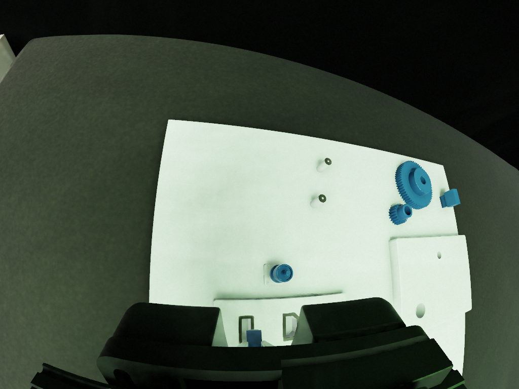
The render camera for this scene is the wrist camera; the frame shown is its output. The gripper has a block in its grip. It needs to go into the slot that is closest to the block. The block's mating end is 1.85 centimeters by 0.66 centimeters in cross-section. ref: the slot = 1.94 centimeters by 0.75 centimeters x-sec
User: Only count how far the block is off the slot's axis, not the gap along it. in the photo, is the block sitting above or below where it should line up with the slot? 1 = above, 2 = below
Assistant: 2
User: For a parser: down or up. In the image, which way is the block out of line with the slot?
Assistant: down
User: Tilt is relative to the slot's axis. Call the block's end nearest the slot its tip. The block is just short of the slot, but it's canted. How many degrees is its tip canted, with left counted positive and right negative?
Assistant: -12°
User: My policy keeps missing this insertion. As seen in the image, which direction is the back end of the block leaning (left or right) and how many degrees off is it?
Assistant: Left, 12 degrees
